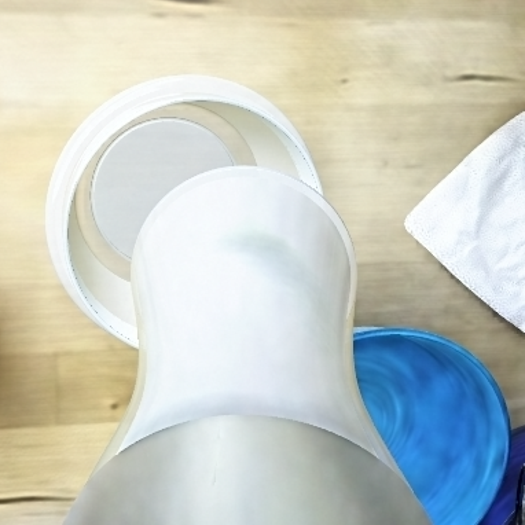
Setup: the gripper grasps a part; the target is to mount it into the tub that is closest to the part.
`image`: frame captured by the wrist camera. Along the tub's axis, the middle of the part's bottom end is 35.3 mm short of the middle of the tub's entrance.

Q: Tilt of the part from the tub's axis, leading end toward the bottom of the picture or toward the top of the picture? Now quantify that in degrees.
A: Up, 1°
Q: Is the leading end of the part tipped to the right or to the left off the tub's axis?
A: Right
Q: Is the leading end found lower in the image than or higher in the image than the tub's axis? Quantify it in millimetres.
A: Lower, 4 mm
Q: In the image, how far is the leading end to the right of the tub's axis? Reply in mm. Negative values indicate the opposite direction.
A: 5
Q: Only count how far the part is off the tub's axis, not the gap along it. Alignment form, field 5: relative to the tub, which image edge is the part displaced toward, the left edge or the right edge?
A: Right edge
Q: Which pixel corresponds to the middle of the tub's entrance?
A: [198, 233]
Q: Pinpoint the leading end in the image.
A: [242, 276]
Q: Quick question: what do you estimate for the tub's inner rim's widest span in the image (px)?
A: 259 px
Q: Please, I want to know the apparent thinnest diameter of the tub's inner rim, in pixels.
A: 246 px
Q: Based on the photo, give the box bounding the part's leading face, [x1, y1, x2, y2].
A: [132, 165, 356, 378]
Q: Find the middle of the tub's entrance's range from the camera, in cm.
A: 25.2 cm
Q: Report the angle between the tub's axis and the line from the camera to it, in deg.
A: 18°
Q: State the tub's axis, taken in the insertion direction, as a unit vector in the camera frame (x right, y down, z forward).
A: [-0.16, -0.27, 0.95]
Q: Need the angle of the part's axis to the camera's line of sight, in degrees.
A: 18°
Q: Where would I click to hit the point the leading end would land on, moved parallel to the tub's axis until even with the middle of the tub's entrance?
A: [215, 244]
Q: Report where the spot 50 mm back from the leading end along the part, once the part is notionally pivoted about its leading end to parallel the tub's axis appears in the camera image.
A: [298, 341]
